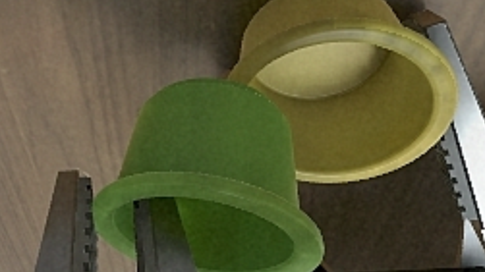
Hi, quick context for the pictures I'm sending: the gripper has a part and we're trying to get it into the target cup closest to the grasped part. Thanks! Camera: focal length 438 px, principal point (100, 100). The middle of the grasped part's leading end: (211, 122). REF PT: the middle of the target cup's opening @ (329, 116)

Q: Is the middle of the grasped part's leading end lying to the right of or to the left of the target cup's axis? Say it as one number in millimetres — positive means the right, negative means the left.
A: -29.2

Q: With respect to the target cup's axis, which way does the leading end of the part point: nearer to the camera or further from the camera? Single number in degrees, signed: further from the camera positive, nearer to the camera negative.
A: -9
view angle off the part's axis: 53 deg
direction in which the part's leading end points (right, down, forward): [0.24, -0.76, 0.60]
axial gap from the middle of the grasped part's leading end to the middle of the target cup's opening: 4.6 mm
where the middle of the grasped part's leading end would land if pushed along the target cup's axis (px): (212, 111)
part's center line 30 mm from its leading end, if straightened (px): (203, 214)
